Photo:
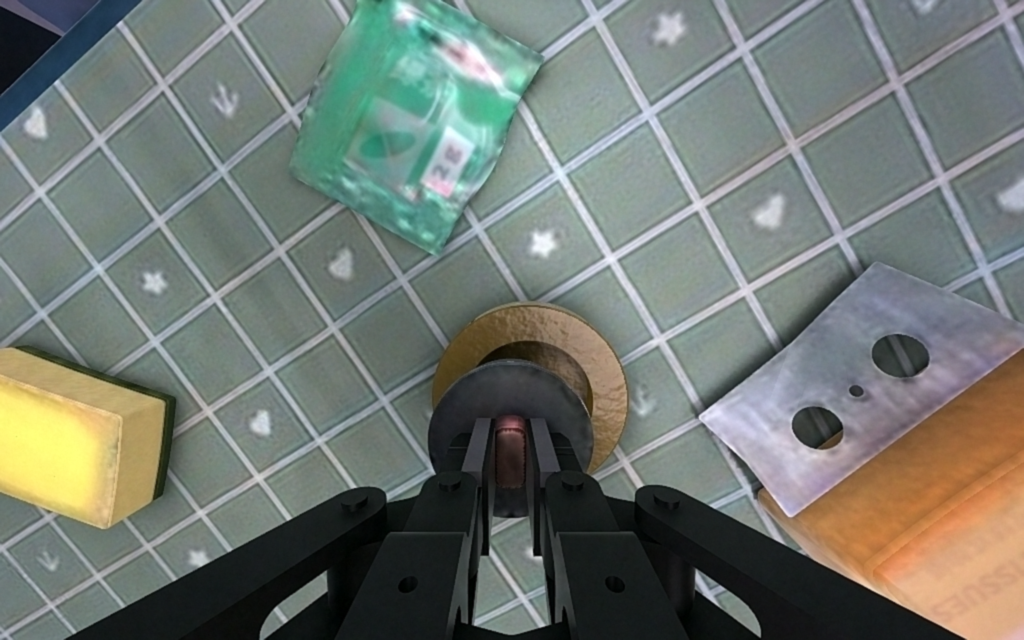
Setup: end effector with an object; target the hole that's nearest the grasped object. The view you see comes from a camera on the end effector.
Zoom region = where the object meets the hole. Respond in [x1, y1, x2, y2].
[360, 180, 650, 470]
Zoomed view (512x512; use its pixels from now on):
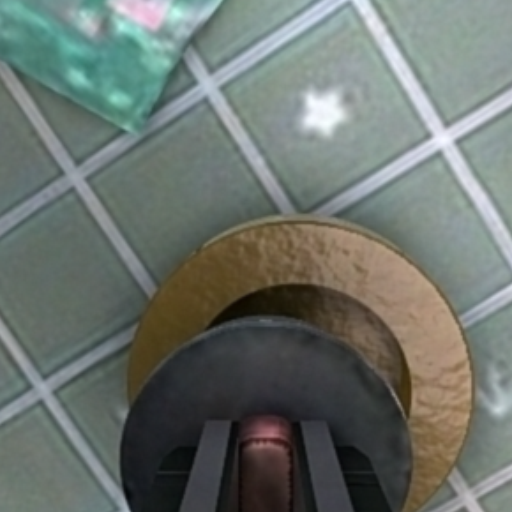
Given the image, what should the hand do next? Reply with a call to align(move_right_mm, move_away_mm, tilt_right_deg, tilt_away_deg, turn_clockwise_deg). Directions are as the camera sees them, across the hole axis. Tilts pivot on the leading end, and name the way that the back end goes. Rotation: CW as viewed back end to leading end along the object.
align(7.0, 0.6, -4, 0, 0)
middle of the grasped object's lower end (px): [266, 428]
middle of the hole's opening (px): [297, 393]
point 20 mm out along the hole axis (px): [296, 426]
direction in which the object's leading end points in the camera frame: [0.00, -0.16, 0.99]
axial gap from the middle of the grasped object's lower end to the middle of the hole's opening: 24 mm
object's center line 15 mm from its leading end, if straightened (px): [261, 460]
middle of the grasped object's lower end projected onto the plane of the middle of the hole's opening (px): [272, 389]
